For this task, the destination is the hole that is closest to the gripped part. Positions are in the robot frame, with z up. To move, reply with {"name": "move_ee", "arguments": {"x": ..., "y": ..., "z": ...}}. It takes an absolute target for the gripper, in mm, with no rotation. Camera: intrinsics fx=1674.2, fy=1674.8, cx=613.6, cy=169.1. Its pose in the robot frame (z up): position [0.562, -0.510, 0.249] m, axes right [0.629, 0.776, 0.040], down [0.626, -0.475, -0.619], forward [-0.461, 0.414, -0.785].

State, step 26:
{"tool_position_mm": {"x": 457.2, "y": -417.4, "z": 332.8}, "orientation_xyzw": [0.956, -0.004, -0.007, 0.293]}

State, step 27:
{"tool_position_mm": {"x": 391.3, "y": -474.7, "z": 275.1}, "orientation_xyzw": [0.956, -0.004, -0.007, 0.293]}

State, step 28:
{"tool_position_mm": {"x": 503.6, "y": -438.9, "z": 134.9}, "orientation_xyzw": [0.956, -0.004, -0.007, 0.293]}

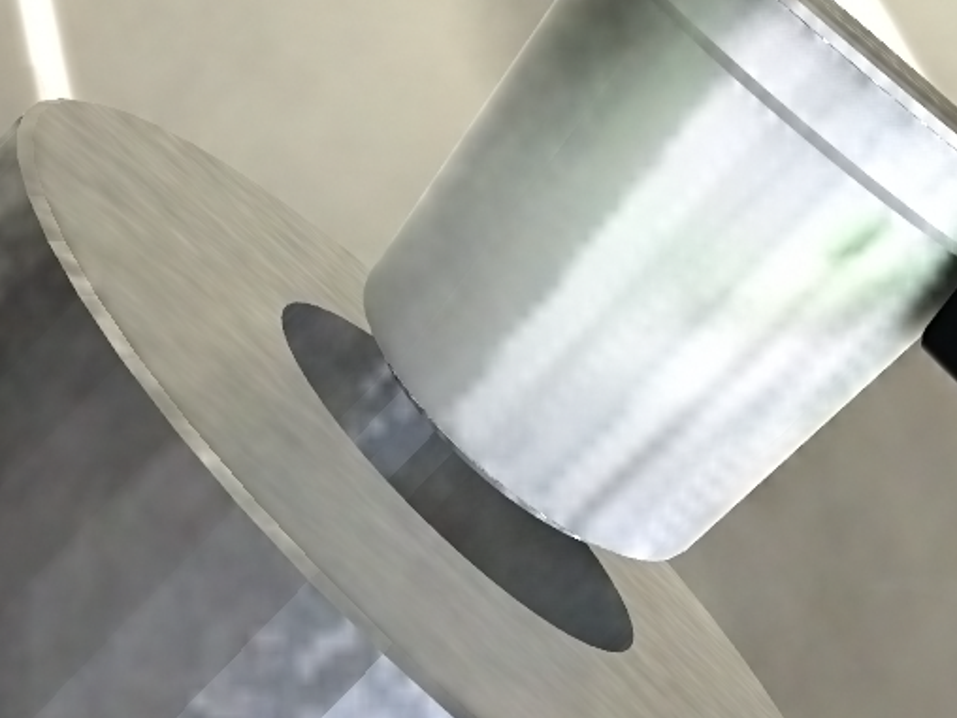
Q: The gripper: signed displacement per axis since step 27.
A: {"x": 112.3, "y": 35.8, "z": -140.2}
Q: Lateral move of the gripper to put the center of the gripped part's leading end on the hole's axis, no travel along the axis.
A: {"name": "move_ee", "arguments": {"x": 503.4, "y": -439.3, "z": 135.6}}
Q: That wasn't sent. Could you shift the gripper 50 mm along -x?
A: {"name": "move_ee", "arguments": {"x": 453.6, "y": -438.9, "z": 134.9}}
